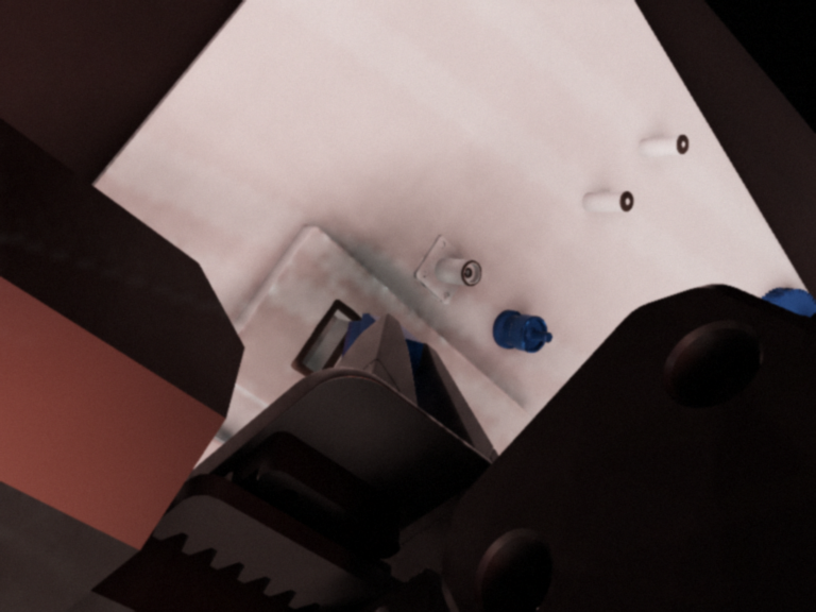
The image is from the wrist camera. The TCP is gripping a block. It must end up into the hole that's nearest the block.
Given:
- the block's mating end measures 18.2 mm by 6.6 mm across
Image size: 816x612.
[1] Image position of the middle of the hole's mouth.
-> (328, 342)

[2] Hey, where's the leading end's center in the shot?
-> (352, 356)

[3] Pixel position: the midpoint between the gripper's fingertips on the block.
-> (391, 341)

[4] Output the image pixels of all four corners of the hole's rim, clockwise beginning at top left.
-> (337, 308), (354, 322), (319, 376), (301, 362)

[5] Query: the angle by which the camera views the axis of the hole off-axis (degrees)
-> 29.1

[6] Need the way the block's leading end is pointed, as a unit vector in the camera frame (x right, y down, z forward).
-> [-0.54, 0.04, 0.84]

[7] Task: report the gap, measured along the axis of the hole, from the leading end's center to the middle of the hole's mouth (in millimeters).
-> 21.7

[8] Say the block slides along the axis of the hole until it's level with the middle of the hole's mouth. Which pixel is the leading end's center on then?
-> (316, 344)

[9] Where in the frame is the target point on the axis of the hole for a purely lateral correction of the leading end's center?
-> (365, 354)

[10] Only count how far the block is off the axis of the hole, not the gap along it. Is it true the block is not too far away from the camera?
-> Yes

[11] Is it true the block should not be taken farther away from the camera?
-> No

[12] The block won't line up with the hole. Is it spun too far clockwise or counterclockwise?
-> It's spun 20.1° too far counterclockwise.

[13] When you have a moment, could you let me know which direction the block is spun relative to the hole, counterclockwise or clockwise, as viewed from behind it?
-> Counterclockwise

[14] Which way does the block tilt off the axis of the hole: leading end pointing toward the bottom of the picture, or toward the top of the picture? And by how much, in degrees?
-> 8.1 deg down

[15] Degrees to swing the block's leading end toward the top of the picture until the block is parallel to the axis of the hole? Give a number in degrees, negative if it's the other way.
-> 8.1

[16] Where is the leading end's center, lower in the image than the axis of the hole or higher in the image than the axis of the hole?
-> Lower

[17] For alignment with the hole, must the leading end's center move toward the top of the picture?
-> Yes

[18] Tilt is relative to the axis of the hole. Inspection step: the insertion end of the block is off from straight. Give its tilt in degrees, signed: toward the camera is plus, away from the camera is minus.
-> -4.1°

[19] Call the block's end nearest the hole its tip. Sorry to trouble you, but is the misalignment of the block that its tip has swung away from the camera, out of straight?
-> Yes

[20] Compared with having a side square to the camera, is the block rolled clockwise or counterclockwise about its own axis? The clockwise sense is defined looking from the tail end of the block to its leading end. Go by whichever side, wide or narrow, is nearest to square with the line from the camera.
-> Clockwise
